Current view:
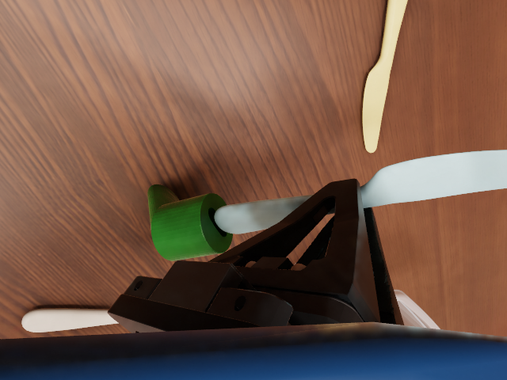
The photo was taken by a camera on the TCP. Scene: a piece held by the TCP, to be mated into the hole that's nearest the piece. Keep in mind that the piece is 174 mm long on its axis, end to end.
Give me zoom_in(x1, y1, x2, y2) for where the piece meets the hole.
zoom_in(190, 150, 340, 300)
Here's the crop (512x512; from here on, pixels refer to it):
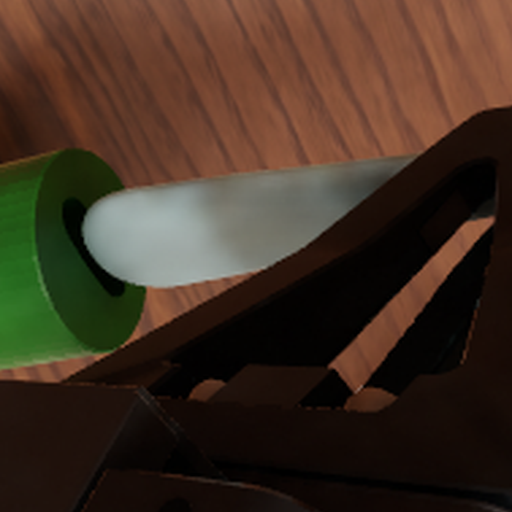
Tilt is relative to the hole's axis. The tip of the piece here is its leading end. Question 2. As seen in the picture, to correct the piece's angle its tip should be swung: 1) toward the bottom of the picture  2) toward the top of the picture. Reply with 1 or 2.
1
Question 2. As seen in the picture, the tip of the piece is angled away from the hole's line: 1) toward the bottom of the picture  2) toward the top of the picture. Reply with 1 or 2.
2
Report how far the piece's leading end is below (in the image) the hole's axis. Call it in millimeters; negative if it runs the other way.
-0.1
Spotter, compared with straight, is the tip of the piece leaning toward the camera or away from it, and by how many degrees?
Away from the camera, 10°
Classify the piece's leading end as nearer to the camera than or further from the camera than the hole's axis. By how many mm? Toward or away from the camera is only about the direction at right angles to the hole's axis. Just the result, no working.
0.3 mm nearer
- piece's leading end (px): (95, 247)
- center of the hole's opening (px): (95, 248)
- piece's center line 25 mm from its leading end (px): (203, 230)
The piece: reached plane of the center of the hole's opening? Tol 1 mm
yes
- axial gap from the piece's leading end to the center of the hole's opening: 0.2 mm
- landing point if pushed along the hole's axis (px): (94, 248)
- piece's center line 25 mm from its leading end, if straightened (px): (215, 223)
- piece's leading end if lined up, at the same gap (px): (95, 248)
